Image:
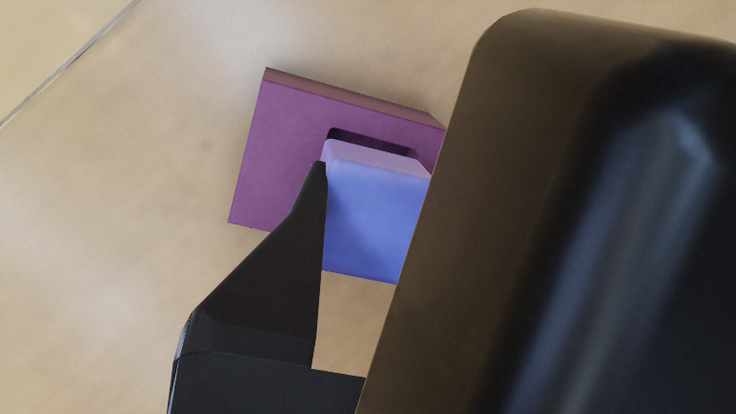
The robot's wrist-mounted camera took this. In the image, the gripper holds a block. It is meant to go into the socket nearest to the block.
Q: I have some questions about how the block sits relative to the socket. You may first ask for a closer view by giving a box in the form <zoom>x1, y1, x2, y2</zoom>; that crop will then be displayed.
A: <zoom>220, 60, 490, 330</zoom>
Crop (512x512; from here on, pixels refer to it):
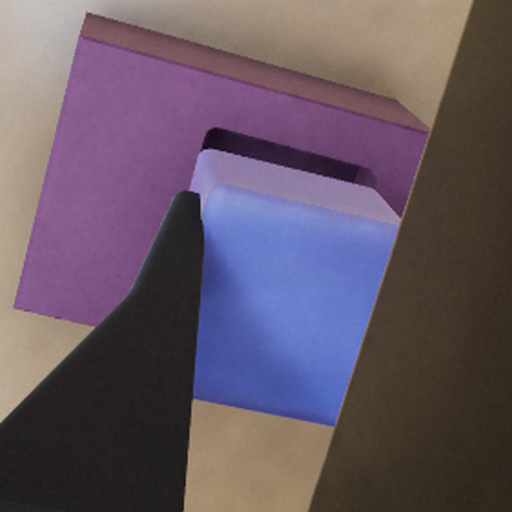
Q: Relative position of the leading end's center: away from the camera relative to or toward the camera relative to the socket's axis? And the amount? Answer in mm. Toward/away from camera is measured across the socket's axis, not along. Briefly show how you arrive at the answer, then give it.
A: Leading end at (265, 258), socket at (268, 237)
Gap along the axis ≈ 27.2 mm
Pushed straight in, it lands at (248, 211)
Its miss has a component of 31.3 px toward the camera
Scale that way ≈ 5.36 px/mm
Offset = 31.3 / 5.36 = 5.8 mm
Answer: Toward, 5.8 mm
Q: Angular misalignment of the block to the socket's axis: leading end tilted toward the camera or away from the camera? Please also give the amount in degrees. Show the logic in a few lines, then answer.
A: Leading end at (265, 258)
20 mm back along its center line: (281, 300)
If it were straight, that would be at (280, 303)
The difference has a component of 2.5 px toward the camera
At about 6.69 px/mm, that's 2.5 / 6.69 = 0.4 mm
Its back end leans asin(0.4 / 20) = 1° that way, so its leading end points away from the camera
Answer: Away, 1°
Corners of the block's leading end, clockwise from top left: (200, 144), (378, 188), (325, 365), (153, 328)
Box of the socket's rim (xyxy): [158, 124, 380, 341]
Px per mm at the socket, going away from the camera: 5.3
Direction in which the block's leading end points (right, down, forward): [-0.13, -0.30, 0.94]
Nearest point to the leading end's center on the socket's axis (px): (287, 287)
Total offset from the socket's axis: 6.1 mm
